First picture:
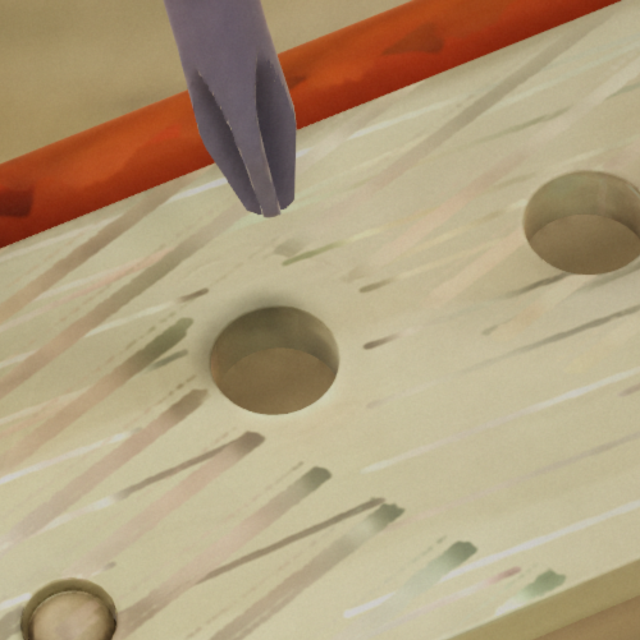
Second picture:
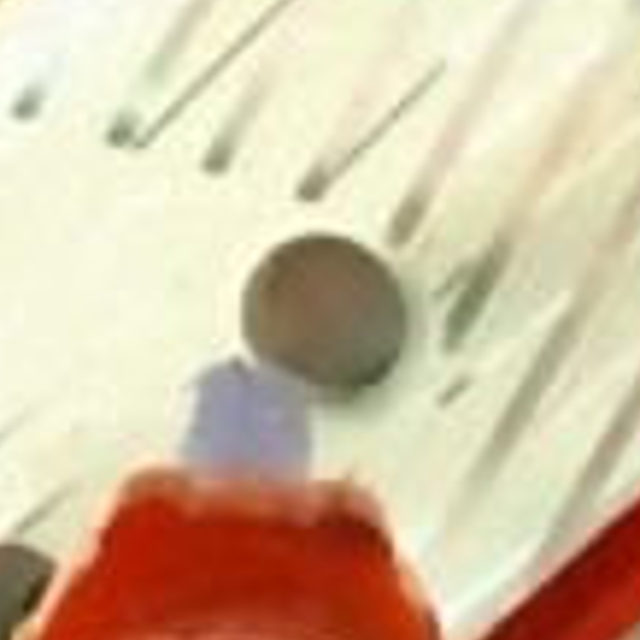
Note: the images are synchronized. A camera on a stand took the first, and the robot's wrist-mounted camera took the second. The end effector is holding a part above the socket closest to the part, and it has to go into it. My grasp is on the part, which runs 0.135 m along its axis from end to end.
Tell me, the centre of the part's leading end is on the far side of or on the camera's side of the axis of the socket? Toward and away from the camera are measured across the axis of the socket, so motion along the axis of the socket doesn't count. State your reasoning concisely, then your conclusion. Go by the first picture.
The first picture: leading end at (271, 206), socket at (274, 359)
The second picture: leading end at (245, 384), socket at (320, 317)
Let g be the gap along the axis, d the offset away from the first picture's camera, and s the offset to the right in the first picture
s ≈ 1.5 mm
In the first picture it looks 16.5 mm out along the axis: 0.54 g + 0.84 d = 16.5
In the second picture it looks 2.1 mm across the axis (down is positive): 1.0 d - 0.04 s = 2.1
Solving: g = 27.2 mm, d = 2.2 mm
So: far side

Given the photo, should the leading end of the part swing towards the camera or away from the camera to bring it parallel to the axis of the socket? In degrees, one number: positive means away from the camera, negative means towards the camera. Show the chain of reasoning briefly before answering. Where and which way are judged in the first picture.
If it were straight, the part would be seen about 35° from end-on
It's seen about 50° from end-on
Its back end leans 50 - 35 = 15° away from the camera, so its leading end points towards the camera
So: 15

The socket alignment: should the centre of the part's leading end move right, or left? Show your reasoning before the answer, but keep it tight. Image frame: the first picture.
Leading end at (271, 206), socket at (274, 359)
Gap along the axis ≈ 27.2 mm
Pushed straight in, it lands at (285, 342)
Its miss has a component of 12.7 px right
Scale that way ≈ 8.7 px/mm
Offset = 12.7 / 8.7 = 1.5 mm
So: left
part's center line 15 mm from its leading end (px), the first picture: (241, 101)
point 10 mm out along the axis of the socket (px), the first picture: (269, 312)
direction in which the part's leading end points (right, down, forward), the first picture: [0.27, 0.67, 0.69]
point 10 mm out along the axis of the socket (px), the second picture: (297, 329)
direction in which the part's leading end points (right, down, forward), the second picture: [0.04, -0.05, 1.00]
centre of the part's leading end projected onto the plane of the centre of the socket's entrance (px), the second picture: (315, 347)

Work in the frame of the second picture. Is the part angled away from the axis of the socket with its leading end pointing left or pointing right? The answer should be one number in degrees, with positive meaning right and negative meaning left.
-13
